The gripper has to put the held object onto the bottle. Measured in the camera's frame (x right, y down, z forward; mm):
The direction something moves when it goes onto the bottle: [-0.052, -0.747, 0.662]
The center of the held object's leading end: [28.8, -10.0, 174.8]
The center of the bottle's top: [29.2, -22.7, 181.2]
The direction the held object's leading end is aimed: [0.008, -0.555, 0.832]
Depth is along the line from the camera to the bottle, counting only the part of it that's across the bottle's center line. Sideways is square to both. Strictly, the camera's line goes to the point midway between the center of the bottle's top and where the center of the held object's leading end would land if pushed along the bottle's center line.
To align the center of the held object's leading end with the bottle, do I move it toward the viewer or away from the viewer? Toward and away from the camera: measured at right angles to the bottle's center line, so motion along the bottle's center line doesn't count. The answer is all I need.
toward
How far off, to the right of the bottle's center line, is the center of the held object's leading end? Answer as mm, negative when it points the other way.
-2
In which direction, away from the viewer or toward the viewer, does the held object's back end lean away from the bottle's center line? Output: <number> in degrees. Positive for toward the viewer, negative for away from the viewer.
+15
